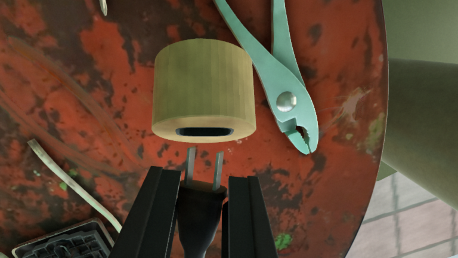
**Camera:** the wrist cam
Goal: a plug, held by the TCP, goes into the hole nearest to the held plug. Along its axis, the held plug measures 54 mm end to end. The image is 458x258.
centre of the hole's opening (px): (204, 132)
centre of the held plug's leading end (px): (205, 149)
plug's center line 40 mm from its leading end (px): (196, 238)
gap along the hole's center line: 9.7 mm
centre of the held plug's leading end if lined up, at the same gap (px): (205, 152)
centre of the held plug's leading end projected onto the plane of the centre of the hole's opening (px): (205, 127)
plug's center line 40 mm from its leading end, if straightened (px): (206, 250)

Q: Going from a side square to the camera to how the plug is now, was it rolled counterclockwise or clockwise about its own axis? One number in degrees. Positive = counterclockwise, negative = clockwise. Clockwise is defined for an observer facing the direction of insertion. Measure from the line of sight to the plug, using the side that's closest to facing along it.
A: 20

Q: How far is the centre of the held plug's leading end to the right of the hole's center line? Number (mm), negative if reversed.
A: 0.3

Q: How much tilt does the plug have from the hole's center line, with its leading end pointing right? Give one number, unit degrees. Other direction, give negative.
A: 6

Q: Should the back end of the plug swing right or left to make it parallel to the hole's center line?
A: right

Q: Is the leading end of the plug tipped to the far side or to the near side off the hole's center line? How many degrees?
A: near side, 20°

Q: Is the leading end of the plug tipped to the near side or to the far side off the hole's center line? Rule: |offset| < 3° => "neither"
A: near side

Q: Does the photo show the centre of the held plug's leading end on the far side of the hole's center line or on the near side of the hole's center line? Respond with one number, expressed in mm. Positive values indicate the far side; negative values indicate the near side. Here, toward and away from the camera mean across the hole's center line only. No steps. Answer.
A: -8.1

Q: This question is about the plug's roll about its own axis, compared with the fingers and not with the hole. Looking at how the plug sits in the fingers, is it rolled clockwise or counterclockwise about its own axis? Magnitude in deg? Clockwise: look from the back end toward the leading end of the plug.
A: counterclockwise, 21°
